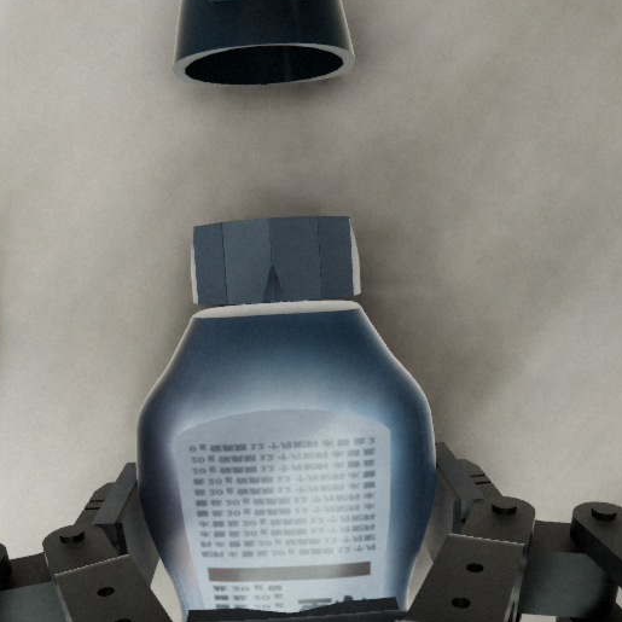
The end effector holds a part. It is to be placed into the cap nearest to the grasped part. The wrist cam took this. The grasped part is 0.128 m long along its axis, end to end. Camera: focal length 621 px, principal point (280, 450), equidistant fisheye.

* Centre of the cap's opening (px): (263, 66)
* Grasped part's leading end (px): (271, 222)
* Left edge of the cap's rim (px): (184, 73)
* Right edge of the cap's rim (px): (343, 64)
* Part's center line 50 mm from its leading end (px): (285, 451)
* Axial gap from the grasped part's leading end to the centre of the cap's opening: 35.8 mm
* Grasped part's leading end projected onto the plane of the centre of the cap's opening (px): (262, 58)
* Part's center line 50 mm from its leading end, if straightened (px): (284, 447)
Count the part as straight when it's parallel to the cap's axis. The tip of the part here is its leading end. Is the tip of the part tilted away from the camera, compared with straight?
Yes
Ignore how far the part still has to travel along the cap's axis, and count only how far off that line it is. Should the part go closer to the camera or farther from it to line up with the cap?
Farther
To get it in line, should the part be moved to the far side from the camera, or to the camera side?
To the far side from the camera, 7.6 mm.
